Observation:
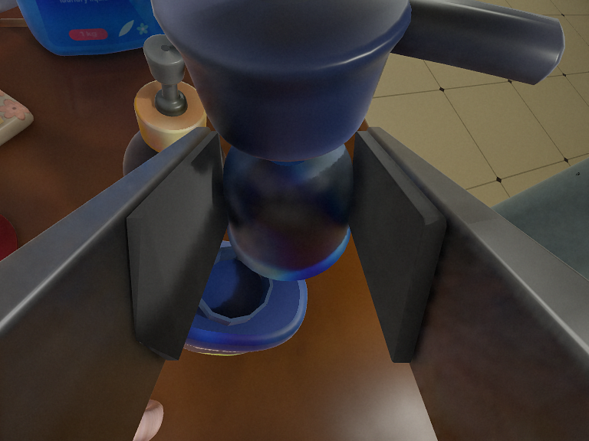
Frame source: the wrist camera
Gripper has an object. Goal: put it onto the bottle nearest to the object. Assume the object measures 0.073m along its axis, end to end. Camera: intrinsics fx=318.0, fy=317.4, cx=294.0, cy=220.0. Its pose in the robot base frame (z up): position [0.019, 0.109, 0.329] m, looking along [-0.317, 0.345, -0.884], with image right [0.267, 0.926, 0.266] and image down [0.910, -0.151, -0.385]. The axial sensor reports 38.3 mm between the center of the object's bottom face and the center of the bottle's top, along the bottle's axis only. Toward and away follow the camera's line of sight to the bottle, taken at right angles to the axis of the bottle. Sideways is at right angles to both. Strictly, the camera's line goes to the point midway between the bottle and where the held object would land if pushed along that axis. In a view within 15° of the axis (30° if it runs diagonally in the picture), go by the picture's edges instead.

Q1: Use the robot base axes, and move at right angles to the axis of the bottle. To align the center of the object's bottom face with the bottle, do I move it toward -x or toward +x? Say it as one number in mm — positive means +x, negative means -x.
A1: 9.2
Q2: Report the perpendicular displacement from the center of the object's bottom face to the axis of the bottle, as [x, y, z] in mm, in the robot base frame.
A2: [9.2, -16.1, 0.0]
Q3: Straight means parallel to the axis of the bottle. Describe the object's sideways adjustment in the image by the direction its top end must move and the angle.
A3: Right, 14.4°
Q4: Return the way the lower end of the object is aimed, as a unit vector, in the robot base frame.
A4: [0.11, 0.24, -0.97]
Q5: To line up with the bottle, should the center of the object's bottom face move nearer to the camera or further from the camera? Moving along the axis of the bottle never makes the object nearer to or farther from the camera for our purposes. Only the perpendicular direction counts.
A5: nearer
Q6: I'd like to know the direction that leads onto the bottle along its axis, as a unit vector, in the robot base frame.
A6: [0.00, 0.00, -1.00]
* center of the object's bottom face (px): (289, 220)
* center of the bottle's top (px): (235, 281)
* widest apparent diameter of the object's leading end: 124 px
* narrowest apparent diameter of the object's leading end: 112 px
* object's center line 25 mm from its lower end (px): (288, 179)
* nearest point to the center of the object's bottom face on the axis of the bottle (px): (248, 255)
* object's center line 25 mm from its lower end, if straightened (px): (312, 183)
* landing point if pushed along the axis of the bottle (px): (267, 253)
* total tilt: 15.2°
